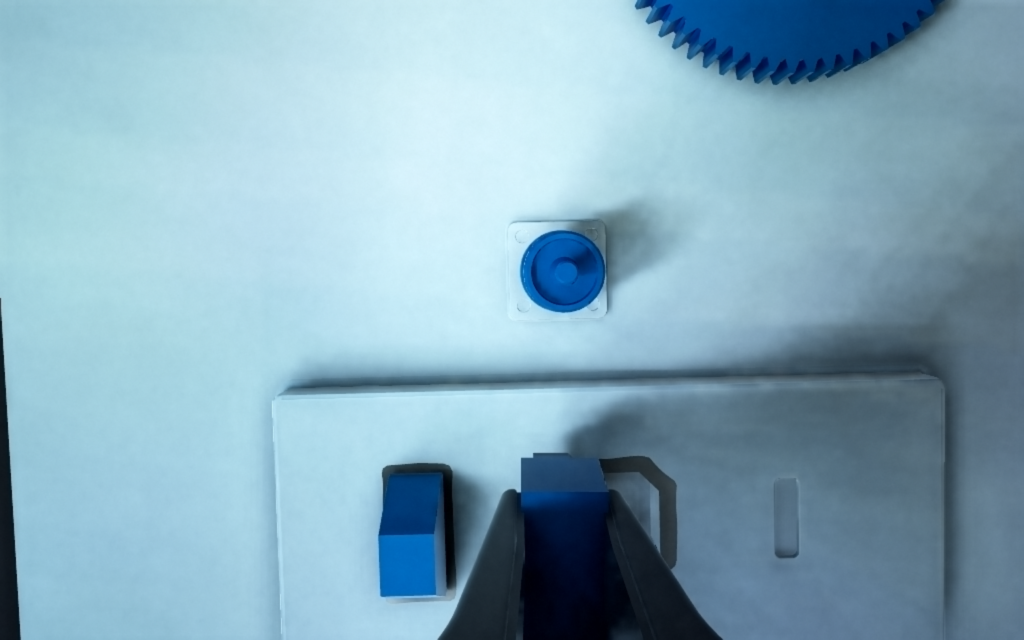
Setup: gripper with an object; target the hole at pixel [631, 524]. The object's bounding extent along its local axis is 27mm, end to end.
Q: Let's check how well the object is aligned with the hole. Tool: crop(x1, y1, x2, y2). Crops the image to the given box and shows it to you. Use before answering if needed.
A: crop(360, 190, 760, 590)
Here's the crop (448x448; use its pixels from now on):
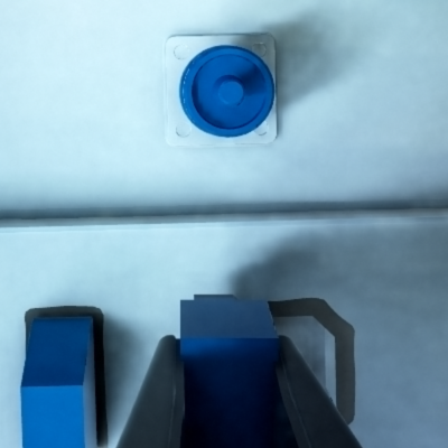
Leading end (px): (220, 349)
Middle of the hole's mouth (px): (304, 374)
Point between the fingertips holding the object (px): (218, 352)
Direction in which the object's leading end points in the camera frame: [0.01, -0.13, 0.99]
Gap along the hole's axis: 8.5 mm
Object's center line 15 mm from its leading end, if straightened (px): (225, 379)
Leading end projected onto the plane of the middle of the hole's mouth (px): (217, 334)

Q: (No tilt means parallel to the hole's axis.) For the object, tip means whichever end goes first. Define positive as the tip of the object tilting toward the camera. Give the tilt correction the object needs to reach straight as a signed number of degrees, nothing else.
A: -4

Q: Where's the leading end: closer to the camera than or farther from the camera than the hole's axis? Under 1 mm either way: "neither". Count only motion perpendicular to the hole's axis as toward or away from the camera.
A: Closer

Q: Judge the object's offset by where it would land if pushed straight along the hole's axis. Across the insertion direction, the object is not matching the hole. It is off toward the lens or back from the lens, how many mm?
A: Toward the lens, 10.3 mm.

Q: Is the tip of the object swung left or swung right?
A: It's swung right.
